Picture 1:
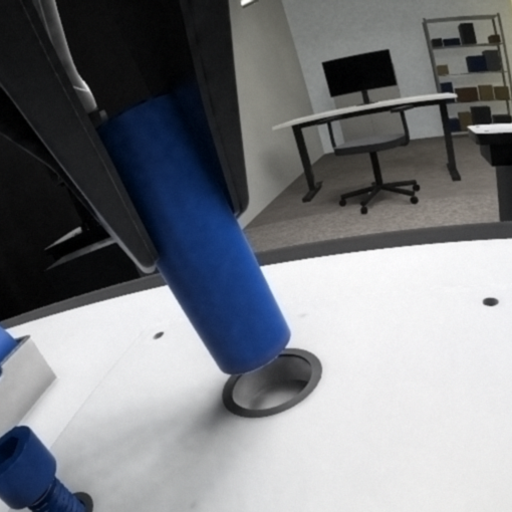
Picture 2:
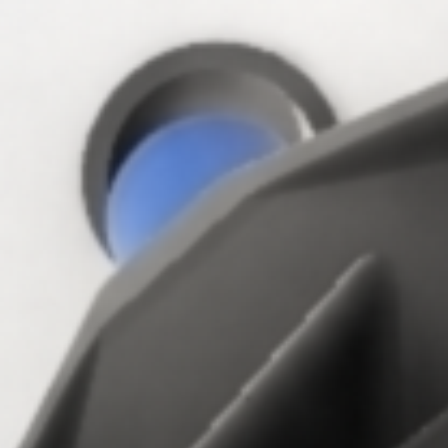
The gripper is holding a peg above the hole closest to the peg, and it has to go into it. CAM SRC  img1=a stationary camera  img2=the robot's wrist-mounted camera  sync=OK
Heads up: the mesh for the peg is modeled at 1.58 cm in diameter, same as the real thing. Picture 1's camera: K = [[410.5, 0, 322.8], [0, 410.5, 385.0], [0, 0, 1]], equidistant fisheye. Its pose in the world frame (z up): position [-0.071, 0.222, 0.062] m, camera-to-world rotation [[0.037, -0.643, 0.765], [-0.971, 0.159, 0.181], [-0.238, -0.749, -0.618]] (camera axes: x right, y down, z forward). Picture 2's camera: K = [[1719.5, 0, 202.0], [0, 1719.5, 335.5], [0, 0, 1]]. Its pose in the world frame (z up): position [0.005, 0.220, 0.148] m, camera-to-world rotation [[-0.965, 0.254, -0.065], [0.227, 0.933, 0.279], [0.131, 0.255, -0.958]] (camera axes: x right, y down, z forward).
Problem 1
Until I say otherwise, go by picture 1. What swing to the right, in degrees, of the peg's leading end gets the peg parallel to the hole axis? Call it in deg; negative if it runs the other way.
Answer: -6
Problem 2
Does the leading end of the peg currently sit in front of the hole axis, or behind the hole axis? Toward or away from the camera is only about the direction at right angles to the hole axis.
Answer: behind
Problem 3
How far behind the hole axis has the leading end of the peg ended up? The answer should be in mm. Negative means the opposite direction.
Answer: 2
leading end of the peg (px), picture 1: (254, 349)
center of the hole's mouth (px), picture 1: (270, 379)
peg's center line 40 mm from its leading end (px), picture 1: (154, 161)
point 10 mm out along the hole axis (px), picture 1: (254, 339)
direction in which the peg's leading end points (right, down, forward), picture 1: [0.34, 0.72, 0.61]
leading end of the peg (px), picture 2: (209, 215)
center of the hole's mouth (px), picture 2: (215, 176)
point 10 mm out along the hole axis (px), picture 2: (234, 199)
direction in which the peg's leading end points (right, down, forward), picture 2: [-0.17, -0.35, 0.92]
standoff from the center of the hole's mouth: 7 mm
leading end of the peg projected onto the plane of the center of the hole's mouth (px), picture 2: (198, 199)
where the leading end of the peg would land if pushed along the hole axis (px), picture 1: (265, 375)
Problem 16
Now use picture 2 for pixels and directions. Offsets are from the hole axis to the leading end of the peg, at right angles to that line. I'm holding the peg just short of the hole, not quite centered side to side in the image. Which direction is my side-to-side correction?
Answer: Rightward.
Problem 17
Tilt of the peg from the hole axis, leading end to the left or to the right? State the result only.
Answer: left
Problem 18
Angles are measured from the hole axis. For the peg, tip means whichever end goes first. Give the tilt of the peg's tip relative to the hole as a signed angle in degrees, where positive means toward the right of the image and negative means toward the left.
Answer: -2°
